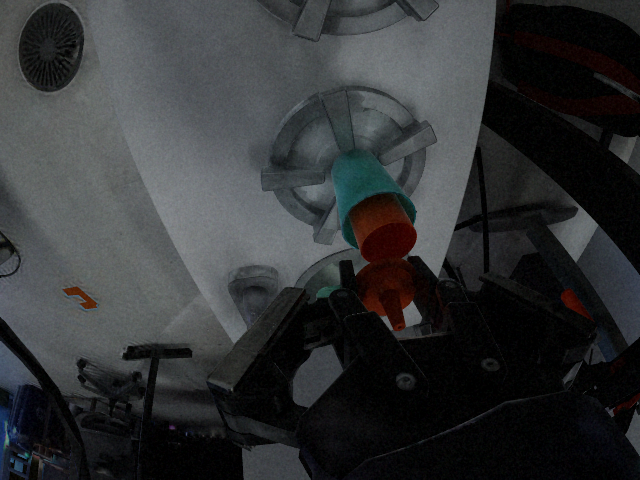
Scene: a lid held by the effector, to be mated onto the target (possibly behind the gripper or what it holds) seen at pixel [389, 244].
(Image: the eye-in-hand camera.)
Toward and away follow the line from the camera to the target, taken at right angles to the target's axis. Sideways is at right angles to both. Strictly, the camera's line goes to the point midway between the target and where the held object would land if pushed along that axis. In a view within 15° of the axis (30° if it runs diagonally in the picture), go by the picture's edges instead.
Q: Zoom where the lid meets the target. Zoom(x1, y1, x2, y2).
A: zoom(310, 170, 510, 370)
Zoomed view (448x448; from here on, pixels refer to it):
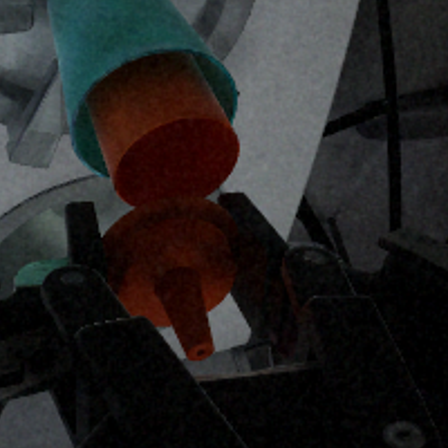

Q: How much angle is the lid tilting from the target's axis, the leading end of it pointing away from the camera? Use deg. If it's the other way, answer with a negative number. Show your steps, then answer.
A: If it were straight, the lid would be seen about 56° from end-on
It's seen about 46° from end-on
Its back end leans 56 - 46 = 10° closer to the camera, so its leading end points farther from the camera
=> 10
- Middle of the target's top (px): (178, 167)
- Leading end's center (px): (166, 254)
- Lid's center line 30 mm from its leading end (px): (200, 352)
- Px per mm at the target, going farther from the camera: 2.5
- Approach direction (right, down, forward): [-0.13, -0.68, 0.72]
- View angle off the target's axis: 49°
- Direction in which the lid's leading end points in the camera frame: [-0.08, -0.57, 0.82]
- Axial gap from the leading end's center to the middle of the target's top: 24.5 mm
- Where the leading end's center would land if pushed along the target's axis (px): (141, 181)
